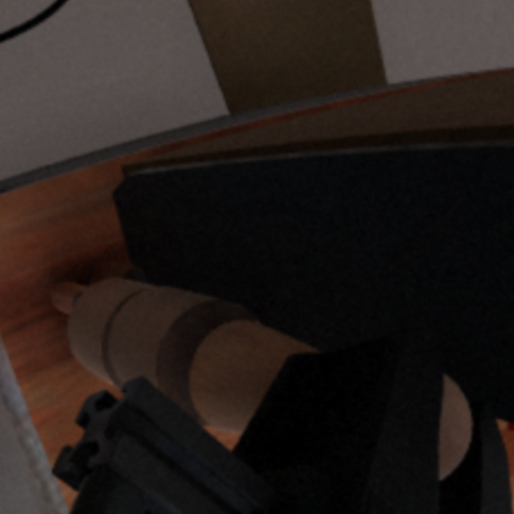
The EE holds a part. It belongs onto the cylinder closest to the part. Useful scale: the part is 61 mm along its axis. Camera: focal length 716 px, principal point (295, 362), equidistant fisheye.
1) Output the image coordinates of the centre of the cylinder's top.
(214, 364)

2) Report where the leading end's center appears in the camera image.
(237, 375)

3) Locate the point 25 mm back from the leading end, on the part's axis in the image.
(309, 397)

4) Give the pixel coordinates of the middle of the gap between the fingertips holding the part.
(408, 385)

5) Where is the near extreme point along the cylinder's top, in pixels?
(160, 341)

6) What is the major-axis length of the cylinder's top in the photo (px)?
129

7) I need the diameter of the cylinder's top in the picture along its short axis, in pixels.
111

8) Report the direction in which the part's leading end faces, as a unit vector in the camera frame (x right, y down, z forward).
[-0.61, -0.14, 0.78]

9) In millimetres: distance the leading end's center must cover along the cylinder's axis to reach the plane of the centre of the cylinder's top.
7 mm

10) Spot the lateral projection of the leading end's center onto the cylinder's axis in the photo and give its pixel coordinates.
(229, 370)

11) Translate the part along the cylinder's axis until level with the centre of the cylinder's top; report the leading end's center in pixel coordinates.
(222, 369)

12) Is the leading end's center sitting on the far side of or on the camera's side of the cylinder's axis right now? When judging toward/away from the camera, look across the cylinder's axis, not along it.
far side

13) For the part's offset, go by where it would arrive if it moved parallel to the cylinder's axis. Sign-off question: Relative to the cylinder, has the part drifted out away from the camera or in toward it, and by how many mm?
Out away from the camera, 2 mm

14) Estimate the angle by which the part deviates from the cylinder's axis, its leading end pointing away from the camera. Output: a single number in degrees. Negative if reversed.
-2

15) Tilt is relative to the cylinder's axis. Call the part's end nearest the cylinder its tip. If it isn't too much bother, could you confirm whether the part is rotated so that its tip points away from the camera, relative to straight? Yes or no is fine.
No

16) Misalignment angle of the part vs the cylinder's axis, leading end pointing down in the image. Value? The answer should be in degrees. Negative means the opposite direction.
3

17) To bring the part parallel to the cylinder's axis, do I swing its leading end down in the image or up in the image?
up
